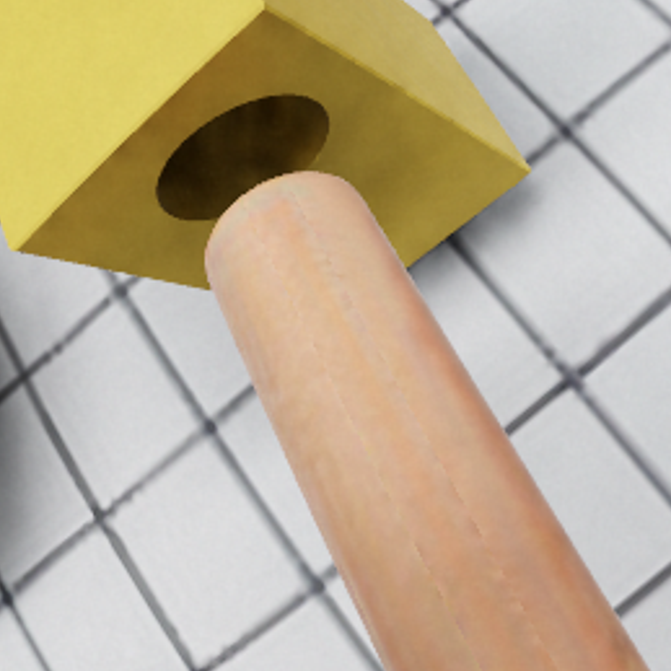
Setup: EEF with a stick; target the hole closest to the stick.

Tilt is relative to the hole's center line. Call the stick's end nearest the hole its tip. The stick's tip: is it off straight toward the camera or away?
Away, by 14.8°.
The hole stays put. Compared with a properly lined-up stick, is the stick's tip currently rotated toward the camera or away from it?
The tip is rotated 14.8° away from the camera.
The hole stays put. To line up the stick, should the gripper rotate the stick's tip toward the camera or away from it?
Rotate the tip 14.8° toward the camera.
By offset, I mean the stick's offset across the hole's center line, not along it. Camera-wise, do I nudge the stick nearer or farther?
farther
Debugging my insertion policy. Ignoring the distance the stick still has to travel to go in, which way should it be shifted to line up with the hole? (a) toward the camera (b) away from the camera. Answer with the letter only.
b
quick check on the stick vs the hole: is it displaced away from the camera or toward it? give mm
toward the camera, 6 mm
